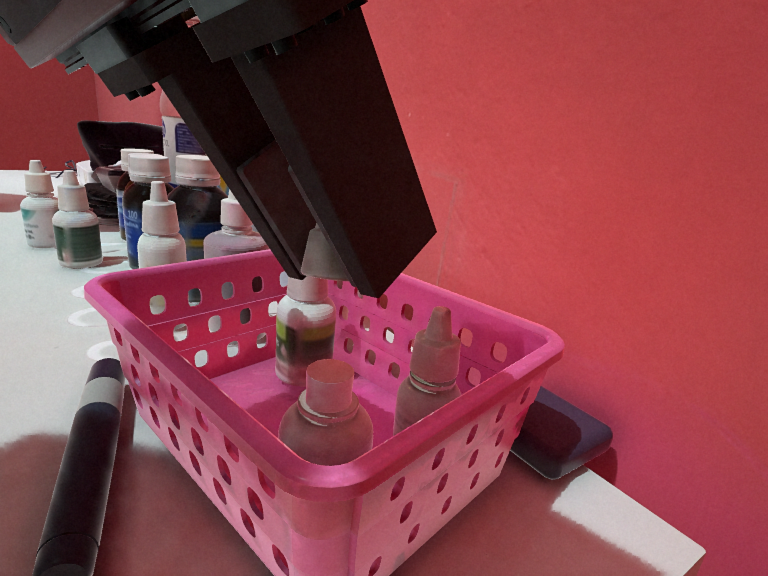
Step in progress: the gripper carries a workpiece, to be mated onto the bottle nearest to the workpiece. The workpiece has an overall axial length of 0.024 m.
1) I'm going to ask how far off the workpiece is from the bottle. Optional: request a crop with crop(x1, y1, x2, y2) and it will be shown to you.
crop(240, 210, 420, 390)
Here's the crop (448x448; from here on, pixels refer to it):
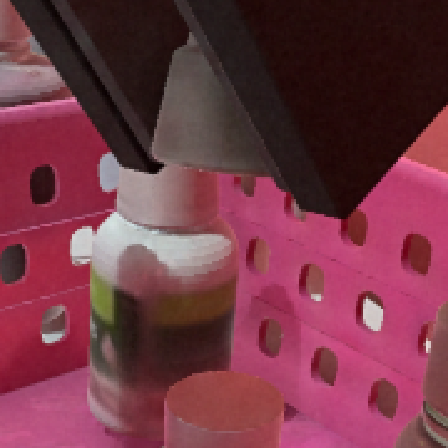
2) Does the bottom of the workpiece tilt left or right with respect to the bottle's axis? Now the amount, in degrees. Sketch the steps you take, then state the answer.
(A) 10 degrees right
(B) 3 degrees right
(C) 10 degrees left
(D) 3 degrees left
Bottom at (238, 167)
10 mm back along its center line: (248, 79)
If it were straight, that would be at (244, 81)
The difference has a component of 4.2 px right
At about 9.03 px/mm, that's 4.2 / 9.03 = 0.5 mm
Its back end leans asin(0.5 / 10) = 3° that way, so its bottom points left
=> D
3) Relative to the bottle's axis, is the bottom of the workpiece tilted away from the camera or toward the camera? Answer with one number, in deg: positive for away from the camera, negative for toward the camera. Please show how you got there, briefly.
If it were straight, the workpiece would be seen about 71° from end-on
It's seen about 84° from end-on
Its back end leans 84 - 71 = 13° away from the camera, so its bottom points toward the camera
=> -13
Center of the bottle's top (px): (225, 399)
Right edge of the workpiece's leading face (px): (325, 177)
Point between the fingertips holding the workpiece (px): (295, 107)
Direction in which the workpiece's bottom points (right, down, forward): [-0.12, 0.99, 0.11]
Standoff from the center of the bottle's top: 29.7 mm
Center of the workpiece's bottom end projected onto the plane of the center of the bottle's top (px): (224, 397)
